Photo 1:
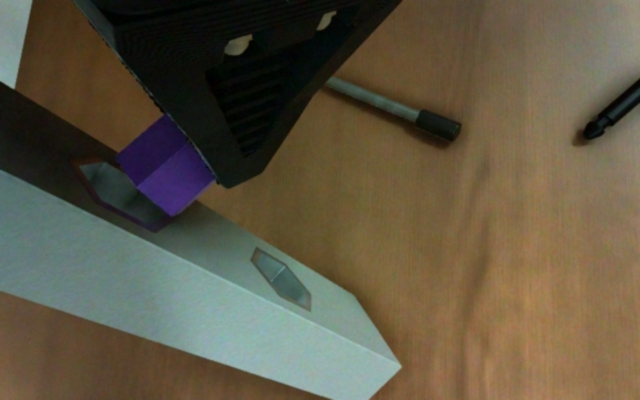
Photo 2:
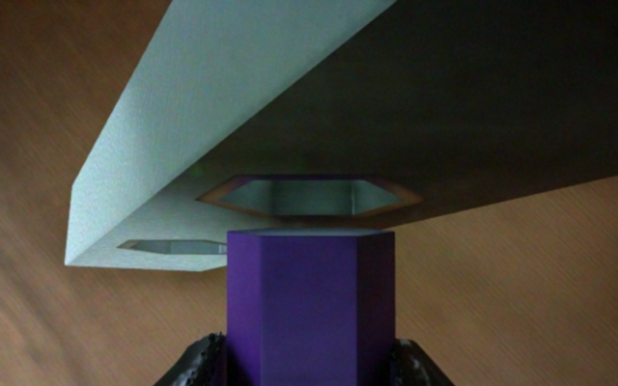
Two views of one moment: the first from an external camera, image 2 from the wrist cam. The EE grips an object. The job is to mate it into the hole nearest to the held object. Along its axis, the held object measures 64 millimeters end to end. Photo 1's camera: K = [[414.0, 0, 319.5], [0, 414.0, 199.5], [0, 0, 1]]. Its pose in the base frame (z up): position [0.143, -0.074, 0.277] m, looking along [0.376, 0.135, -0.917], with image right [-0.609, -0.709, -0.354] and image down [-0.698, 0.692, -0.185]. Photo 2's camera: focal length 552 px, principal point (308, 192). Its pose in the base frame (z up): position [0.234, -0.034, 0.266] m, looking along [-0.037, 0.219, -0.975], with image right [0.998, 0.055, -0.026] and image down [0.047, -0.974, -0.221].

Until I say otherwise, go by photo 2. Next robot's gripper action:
Tilt the object's rear end 12° towards the camera, pivoting on its leading end. Shift the object 6 mm towards the camera. Then push it straight in.
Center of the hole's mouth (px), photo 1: (125, 191)
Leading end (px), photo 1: (148, 187)
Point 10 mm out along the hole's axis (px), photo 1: (145, 168)
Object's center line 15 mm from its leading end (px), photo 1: (183, 156)
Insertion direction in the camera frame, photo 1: [-0.68, 0.73, 0.12]
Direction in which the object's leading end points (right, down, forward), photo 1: [-0.74, 0.67, -0.08]
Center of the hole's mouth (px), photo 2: (310, 199)
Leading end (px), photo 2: (310, 230)
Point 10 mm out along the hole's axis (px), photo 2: (310, 262)
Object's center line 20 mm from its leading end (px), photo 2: (310, 349)
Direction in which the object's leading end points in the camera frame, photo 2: [0.00, -1.00, 0.01]
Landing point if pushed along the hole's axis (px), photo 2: (310, 207)
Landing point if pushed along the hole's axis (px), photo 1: (141, 196)
